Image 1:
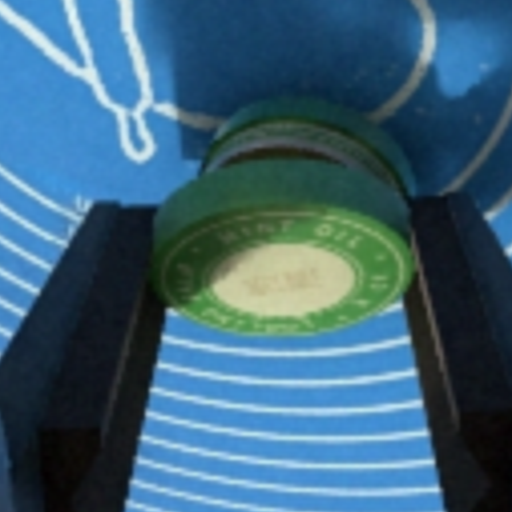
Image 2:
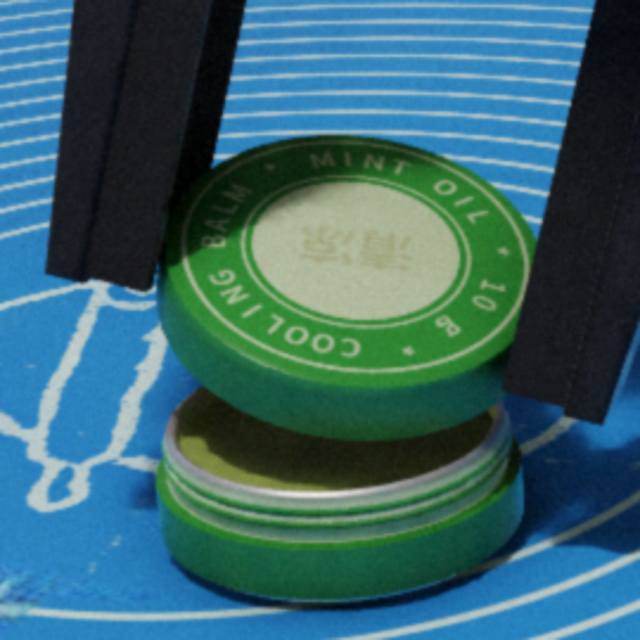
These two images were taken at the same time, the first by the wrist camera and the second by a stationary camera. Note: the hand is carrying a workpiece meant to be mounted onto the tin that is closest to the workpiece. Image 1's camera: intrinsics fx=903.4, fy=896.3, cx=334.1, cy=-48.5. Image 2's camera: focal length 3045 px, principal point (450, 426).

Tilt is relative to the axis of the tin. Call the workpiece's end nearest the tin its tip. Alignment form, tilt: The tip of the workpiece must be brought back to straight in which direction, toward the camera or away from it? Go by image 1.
The tip must be brought back 13° away from the camera.
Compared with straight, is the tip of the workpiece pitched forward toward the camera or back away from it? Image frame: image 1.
The tip is pitched forward toward the camera.
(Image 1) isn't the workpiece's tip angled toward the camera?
yes
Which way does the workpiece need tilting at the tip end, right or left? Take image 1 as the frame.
Right
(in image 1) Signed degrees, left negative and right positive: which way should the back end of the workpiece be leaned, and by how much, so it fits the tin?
-17°
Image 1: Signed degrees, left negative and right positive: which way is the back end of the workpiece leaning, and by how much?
+17°
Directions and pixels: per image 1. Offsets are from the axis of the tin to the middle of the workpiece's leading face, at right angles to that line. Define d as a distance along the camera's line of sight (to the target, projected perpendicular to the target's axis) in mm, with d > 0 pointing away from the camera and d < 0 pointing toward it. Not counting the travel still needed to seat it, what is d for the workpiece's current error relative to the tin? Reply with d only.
-8
